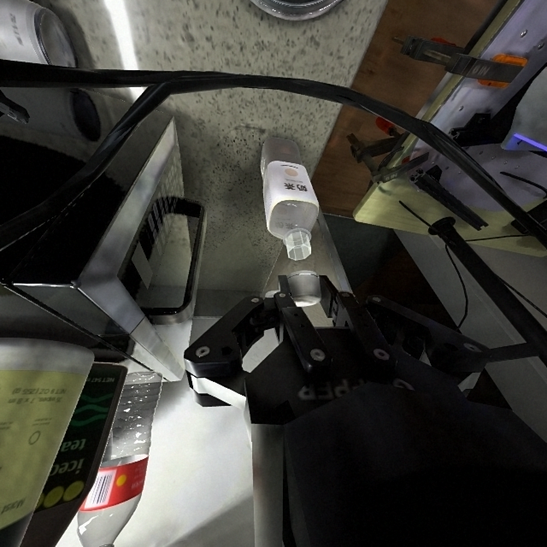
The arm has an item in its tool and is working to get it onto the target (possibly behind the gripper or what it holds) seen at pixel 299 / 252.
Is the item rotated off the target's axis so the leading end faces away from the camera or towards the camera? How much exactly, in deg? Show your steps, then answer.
Leading end at x=301, y=278
20 mm back along its center line: x=303, y=298
If it were straight, that would be at x=305, y=297
The difference has a component of 1.1 px away from the camera
At about 0.5 px/mm, that's 1.1 / 0.5 = 2.2 mm
Its back end leans asin(2.2 / 20) = 6° that way, so its leading end points towards the camera
Answer: Towards, 6°
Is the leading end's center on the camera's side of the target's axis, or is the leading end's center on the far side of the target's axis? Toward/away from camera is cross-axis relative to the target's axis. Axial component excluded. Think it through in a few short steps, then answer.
Leading end at x=301, y=278, target at x=299, y=252
Gap along the axis ≈ 36.4 mm
Pushed straight on, it lands at x=295, y=248
Its miss has a component of 5.6 px towards the camera
Scale that way ≈ 0.61 px/mm
Offset = 5.6 / 0.61 = 9.2 mm
Answer: Camera's side
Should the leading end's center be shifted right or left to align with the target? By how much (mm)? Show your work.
Leading end at x=301, y=278, target at x=299, y=252
Gap along the axis ≈ 36.4 mm
Pushed straight on, it lands at x=295, y=248
Its miss has a component of 3.0 px left
Scale that way ≈ 0.97 px/mm
Offset = 3.0 / 0.97 = 3.1 mm
Answer: Right, 3.1 mm
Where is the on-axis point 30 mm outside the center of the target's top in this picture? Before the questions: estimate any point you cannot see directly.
x=304, y=276
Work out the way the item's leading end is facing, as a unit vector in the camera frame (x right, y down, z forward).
[-0.01, -0.90, 0.44]
